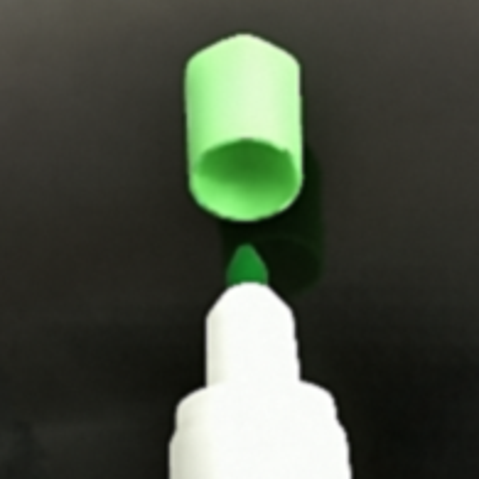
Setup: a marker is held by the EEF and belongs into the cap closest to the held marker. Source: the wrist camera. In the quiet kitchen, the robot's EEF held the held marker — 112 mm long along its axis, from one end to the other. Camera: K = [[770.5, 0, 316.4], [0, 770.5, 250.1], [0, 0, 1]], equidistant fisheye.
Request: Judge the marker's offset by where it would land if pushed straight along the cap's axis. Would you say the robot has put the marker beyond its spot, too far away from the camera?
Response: No

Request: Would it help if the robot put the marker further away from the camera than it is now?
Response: Yes

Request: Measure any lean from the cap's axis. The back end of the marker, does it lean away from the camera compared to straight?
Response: Yes

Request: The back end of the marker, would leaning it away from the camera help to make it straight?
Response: No

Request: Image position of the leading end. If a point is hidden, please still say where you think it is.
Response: (245, 248)

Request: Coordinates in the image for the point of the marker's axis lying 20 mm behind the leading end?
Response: (255, 416)

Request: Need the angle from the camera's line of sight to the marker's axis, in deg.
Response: 58°

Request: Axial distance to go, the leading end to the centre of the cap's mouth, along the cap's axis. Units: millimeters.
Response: 19.7 mm

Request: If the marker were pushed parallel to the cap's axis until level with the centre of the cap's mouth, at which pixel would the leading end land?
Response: (241, 138)

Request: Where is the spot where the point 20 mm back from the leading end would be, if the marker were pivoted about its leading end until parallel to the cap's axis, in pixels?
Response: (252, 400)
